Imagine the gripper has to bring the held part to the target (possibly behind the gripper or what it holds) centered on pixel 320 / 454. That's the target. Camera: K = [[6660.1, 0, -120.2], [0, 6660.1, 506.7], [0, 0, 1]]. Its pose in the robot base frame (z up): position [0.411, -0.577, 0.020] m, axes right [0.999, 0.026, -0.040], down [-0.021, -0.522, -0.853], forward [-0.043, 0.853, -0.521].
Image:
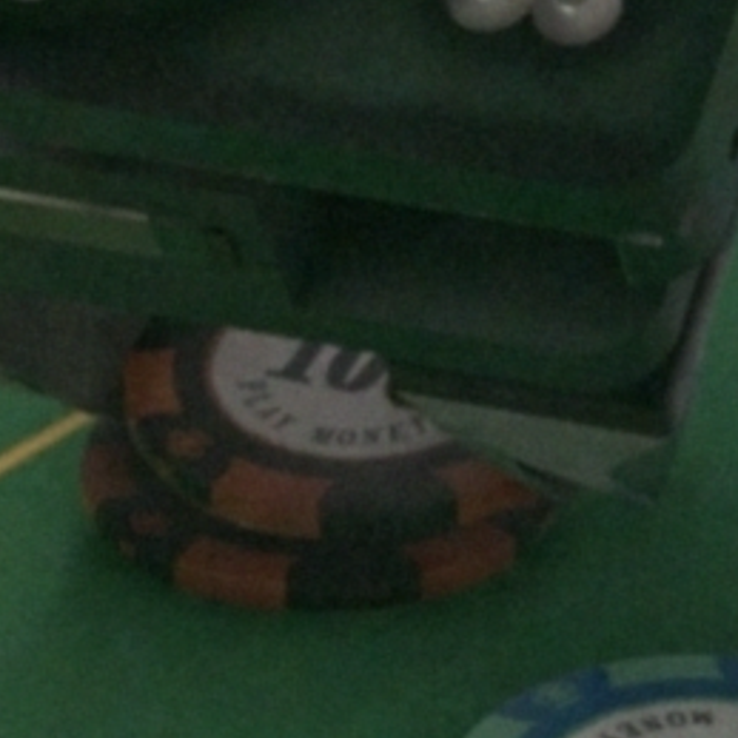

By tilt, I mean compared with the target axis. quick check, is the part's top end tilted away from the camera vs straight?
no
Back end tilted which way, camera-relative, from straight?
Toward the camera.
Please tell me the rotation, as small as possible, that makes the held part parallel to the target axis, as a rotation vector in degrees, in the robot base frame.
[-6, 3, 0]
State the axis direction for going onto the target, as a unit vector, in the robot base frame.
[0.00, 0.00, -1.00]
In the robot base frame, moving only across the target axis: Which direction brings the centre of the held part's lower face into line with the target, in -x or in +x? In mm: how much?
-x, 3.9 mm
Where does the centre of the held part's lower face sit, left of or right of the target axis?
Right
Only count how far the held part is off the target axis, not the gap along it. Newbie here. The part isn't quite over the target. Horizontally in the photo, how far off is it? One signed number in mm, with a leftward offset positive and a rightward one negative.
-3.9 mm
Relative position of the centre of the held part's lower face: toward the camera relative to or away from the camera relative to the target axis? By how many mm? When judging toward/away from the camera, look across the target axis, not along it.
Toward, 1.5 mm
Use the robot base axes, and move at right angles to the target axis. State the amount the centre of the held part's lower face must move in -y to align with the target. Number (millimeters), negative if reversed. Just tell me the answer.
-1.6
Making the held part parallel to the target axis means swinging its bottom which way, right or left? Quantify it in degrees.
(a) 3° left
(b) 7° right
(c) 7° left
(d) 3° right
a
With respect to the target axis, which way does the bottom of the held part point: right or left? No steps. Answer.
Right
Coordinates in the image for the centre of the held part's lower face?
(368, 394)
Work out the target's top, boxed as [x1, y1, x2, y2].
[84, 336, 563, 582]
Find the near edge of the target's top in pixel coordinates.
(320, 583)
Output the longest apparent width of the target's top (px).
479 px
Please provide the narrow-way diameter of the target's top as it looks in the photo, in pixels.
246 px
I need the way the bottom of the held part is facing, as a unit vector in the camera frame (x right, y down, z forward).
[0.09, 0.79, 0.60]
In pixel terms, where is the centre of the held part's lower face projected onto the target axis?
(320, 385)
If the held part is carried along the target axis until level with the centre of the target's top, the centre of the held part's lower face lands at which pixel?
(368, 463)
